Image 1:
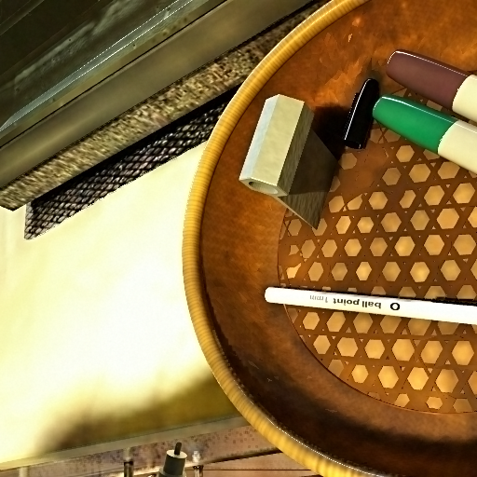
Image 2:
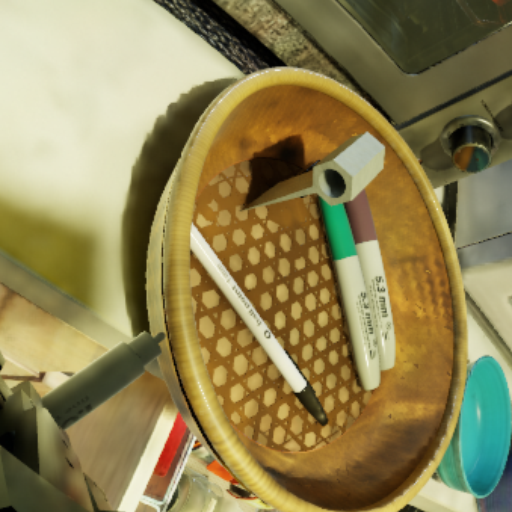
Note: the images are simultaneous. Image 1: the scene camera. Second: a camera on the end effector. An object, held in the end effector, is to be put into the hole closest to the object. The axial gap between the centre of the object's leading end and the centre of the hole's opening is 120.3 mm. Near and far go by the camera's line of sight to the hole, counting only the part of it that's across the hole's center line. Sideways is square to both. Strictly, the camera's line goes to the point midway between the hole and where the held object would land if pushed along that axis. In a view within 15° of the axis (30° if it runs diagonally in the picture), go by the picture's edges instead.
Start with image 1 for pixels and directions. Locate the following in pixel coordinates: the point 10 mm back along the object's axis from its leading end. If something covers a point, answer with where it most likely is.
[174, 464]
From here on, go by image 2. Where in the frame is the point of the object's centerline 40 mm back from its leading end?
[60, 406]
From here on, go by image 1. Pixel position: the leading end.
[179, 441]
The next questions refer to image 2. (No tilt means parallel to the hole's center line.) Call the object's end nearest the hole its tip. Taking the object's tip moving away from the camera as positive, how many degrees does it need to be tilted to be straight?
8°
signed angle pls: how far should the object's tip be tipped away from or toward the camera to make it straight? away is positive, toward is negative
+8°
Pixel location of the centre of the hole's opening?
[332, 183]
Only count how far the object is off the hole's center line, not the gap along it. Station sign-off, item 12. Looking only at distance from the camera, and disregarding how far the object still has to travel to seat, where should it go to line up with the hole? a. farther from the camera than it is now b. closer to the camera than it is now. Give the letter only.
a
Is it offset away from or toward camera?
Toward
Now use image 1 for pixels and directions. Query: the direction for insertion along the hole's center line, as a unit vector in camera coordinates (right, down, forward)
[0.32, -0.94, 0.14]
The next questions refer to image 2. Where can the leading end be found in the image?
[164, 333]
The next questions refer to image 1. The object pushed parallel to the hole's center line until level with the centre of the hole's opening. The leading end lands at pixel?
[264, 186]
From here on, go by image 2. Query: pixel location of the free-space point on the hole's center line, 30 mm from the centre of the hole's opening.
[301, 210]
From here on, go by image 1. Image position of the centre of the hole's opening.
[263, 187]
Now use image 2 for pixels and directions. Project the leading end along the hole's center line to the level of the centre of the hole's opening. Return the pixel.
[339, 187]
